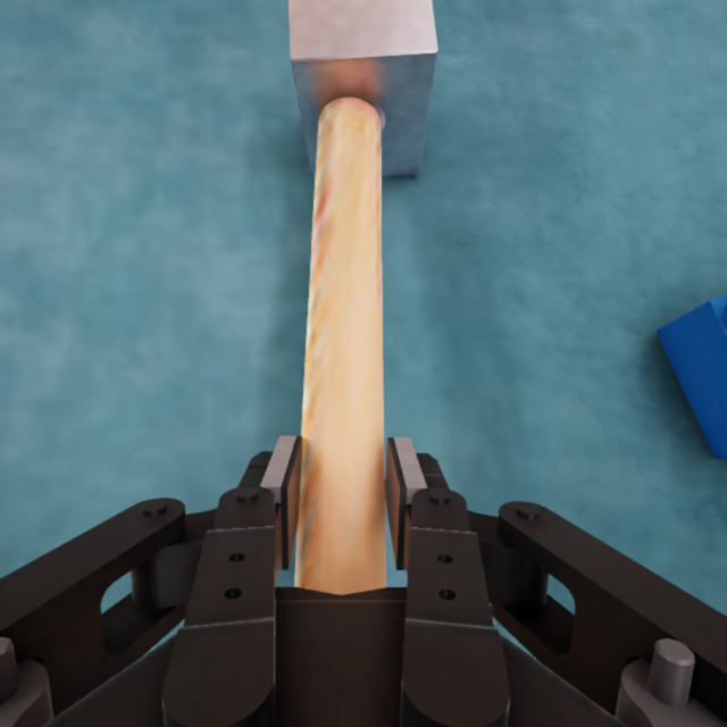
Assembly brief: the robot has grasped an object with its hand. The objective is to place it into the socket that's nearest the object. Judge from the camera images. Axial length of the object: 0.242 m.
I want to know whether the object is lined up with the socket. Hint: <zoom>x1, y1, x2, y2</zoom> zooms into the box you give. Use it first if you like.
<zoom>190, 20, 470, 300</zoom>
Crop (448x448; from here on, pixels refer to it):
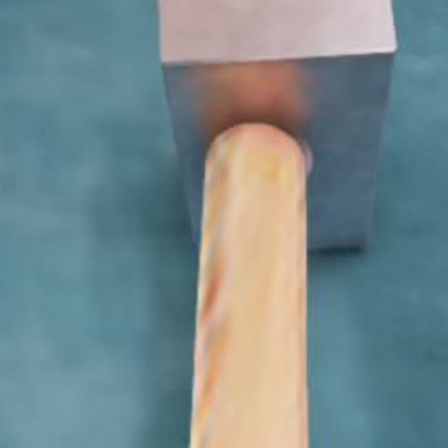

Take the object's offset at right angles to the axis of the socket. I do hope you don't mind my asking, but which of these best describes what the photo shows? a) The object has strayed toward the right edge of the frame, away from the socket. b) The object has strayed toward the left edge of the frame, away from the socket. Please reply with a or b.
b
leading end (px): [255, 163]
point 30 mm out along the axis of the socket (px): [268, 261]
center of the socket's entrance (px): [261, 164]

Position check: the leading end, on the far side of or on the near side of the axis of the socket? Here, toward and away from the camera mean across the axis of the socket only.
near side
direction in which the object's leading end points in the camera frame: [0.00, -0.92, 0.40]
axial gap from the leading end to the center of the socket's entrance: 4.3 mm
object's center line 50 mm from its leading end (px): [252, 315]

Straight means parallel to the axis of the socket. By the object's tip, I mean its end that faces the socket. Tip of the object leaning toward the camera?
No

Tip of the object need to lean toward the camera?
Yes
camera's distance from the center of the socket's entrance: 24.7 cm
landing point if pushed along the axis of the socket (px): [254, 149]
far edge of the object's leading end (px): [257, 202]
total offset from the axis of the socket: 6.0 mm
